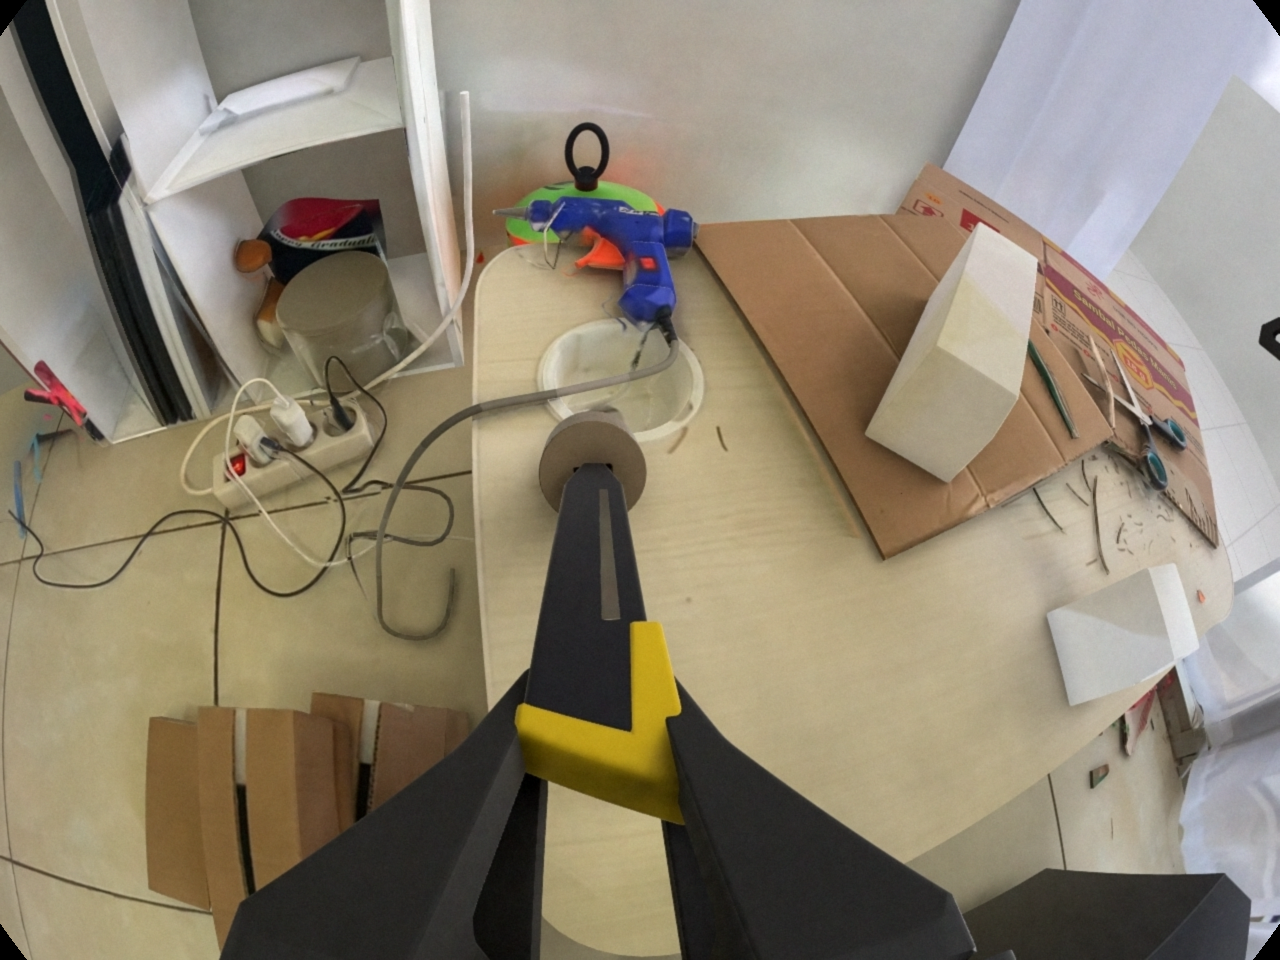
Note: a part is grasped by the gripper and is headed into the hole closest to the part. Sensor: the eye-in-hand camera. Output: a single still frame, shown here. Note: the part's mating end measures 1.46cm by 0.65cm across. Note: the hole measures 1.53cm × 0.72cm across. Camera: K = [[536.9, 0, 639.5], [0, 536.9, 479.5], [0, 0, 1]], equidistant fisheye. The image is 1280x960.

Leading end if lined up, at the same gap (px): [592, 475]
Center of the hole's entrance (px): [592, 474]
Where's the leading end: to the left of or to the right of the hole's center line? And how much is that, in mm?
0.6 mm right
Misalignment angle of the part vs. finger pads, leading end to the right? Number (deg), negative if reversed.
-1
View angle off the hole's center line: 16°
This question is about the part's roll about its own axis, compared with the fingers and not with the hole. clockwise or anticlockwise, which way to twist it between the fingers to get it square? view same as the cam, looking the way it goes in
anticlockwise
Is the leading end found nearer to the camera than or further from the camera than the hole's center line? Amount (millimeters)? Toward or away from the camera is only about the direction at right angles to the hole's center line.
3.6 mm nearer
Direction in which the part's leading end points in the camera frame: [-0.08, -0.37, 0.92]
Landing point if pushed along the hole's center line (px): [593, 465]
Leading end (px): [593, 466]
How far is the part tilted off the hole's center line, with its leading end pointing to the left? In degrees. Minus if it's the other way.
-2
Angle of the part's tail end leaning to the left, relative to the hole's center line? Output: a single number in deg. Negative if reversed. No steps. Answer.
2
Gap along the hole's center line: 1.4 mm
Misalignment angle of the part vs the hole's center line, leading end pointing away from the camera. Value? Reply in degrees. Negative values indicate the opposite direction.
-6
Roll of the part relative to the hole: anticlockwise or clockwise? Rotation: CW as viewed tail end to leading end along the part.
Clockwise
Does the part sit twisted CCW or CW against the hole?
It sits twisted 7° CW.
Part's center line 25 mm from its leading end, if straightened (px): [595, 486]
